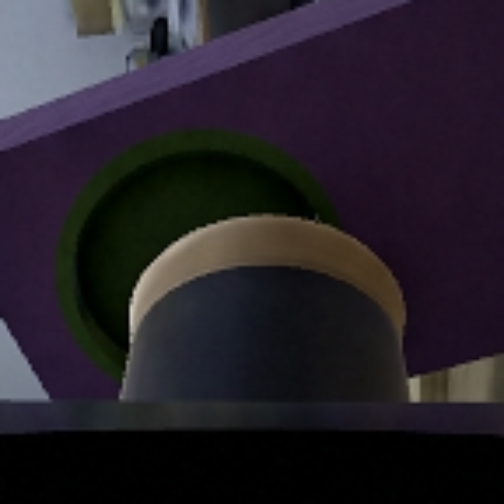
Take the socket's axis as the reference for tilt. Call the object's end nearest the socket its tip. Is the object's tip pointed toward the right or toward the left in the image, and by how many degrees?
Toward the right, 11°
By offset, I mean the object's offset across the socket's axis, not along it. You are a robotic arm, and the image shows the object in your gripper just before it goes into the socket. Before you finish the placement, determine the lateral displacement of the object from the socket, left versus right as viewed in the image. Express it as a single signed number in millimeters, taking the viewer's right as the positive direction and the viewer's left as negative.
+17 mm
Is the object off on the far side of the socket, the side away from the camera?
Yes
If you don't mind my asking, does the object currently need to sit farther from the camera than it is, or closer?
closer
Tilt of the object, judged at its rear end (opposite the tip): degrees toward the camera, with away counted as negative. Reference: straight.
-13°
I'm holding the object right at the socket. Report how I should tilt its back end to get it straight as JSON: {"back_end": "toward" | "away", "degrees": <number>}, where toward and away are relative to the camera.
{"back_end": "toward", "degrees": 13}
